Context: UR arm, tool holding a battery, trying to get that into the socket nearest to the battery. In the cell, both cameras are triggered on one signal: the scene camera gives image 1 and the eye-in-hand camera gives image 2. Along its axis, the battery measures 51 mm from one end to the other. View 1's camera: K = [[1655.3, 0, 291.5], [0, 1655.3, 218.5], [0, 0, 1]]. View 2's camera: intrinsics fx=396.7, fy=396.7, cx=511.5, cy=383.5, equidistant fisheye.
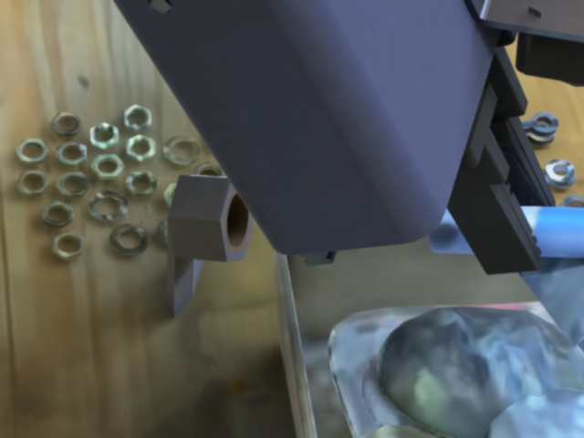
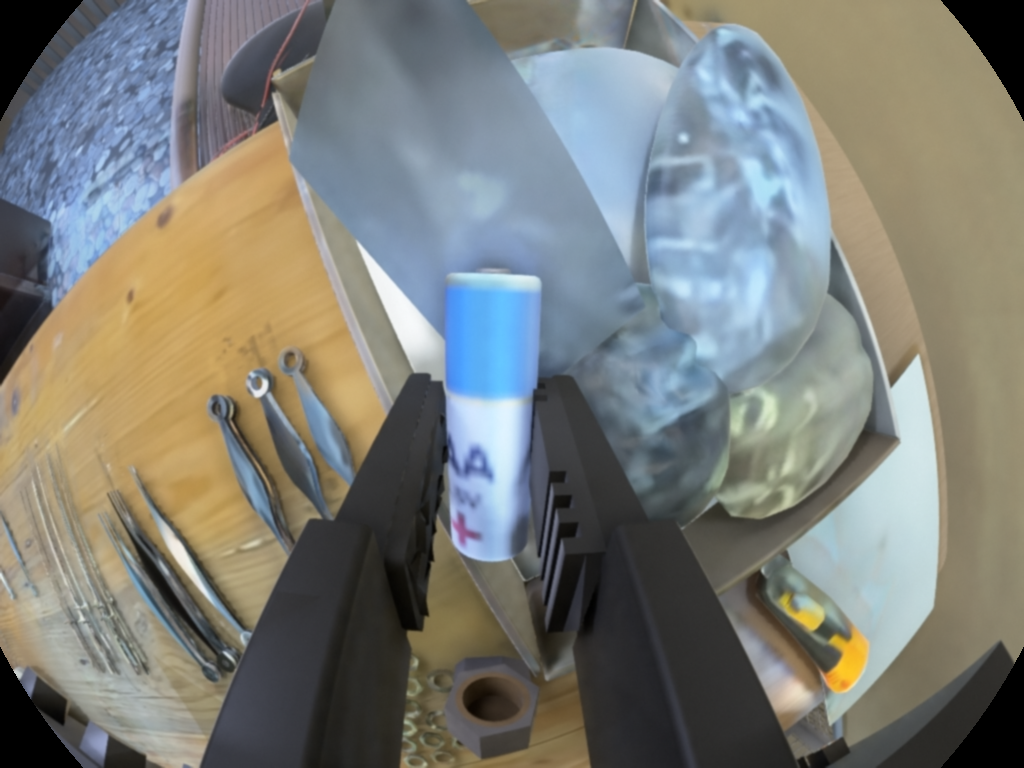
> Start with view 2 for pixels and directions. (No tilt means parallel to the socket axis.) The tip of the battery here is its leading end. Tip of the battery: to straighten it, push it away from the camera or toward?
Toward
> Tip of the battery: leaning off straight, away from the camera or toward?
Away
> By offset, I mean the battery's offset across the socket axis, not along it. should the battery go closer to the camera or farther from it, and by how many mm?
farther from the camera, 2 mm
